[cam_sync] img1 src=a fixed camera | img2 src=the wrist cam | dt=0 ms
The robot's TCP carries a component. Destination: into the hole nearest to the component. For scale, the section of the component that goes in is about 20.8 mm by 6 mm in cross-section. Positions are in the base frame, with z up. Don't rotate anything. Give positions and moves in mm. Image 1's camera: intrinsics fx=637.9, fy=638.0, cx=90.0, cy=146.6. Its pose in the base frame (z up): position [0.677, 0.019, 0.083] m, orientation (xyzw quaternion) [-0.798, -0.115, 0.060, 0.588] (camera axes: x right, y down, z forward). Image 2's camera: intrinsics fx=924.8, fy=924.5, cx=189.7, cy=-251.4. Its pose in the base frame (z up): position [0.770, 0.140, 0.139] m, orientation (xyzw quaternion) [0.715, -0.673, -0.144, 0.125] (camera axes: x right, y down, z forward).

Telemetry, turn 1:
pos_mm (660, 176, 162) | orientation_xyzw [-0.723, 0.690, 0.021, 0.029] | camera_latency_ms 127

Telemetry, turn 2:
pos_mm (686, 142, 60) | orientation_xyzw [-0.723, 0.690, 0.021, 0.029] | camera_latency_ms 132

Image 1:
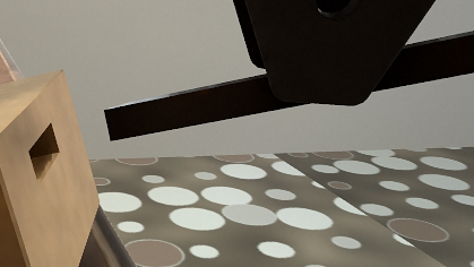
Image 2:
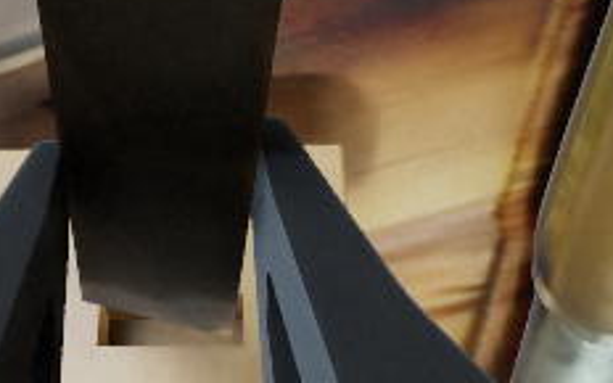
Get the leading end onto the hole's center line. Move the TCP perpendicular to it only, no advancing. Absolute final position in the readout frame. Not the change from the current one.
(687, 142, 57)
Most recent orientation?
[-0.723, 0.690, 0.021, 0.029]
